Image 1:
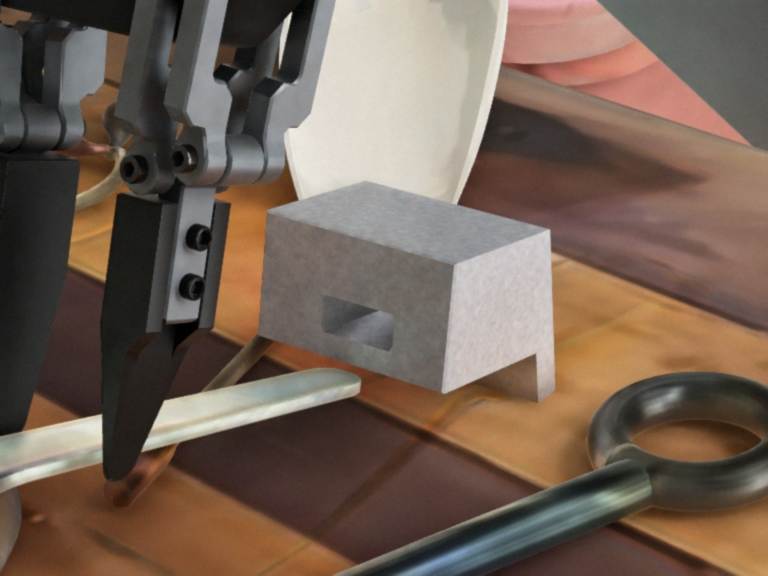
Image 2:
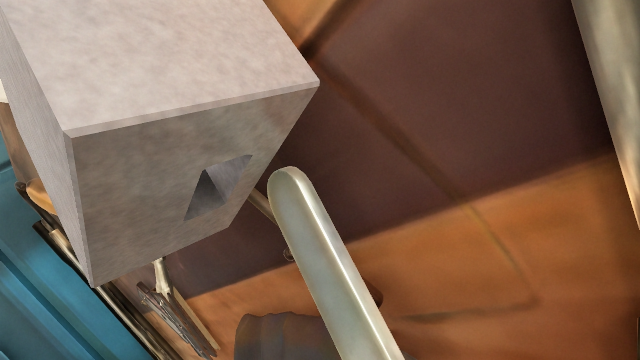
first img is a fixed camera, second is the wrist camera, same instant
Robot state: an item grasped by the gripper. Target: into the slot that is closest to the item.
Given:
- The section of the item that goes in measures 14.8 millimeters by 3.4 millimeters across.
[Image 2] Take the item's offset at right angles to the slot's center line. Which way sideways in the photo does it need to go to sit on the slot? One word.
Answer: left

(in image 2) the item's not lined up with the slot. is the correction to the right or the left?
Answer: to the left

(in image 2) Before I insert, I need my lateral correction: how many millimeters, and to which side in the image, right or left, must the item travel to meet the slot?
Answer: 12 mm, left

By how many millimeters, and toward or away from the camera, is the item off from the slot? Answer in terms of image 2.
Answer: 7 mm away from the camera.

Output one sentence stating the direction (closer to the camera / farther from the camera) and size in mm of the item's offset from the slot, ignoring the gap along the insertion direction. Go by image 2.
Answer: The item is 7 mm farther from the camera.

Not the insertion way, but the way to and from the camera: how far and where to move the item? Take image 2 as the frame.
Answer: 7 mm closer to the camera

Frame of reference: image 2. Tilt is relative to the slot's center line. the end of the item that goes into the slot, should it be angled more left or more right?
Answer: left

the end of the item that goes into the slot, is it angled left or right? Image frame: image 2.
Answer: right

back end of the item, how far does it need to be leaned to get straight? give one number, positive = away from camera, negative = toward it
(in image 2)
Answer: -2°

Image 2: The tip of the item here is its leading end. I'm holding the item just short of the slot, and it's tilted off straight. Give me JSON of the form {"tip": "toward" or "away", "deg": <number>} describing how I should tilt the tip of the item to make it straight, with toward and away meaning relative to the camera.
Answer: {"tip": "away", "deg": 2}

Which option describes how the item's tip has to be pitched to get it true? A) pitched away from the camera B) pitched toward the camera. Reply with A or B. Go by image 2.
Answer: A
